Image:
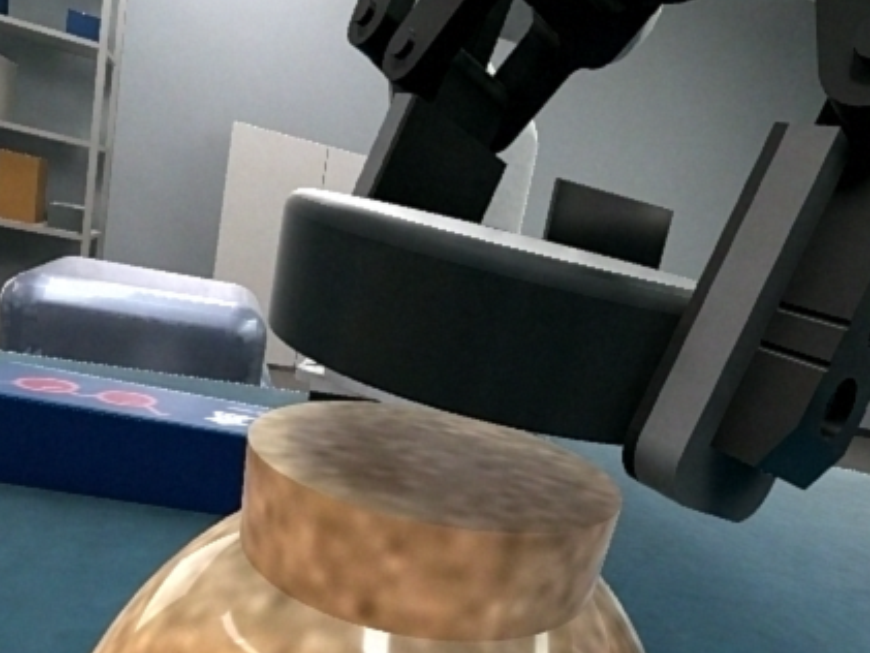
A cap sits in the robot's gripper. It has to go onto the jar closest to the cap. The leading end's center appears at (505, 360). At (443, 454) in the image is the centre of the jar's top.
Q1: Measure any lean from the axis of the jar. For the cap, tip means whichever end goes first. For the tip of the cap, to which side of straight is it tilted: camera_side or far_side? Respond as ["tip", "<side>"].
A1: ["tip", "far_side"]
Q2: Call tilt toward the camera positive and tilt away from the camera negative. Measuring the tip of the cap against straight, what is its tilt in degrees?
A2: -3°
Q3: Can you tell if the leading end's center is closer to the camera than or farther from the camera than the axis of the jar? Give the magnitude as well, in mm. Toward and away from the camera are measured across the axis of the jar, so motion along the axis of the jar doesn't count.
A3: 0.6 mm closer
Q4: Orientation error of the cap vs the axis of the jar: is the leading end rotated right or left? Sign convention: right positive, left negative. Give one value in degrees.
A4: -1
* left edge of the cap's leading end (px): (280, 307)
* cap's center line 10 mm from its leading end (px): (522, 292)
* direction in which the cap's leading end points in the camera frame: [-0.24, 0.94, 0.26]
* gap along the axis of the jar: 15.6 mm
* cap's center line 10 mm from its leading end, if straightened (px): (520, 291)
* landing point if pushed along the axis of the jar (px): (483, 463)
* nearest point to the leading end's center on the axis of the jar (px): (464, 351)
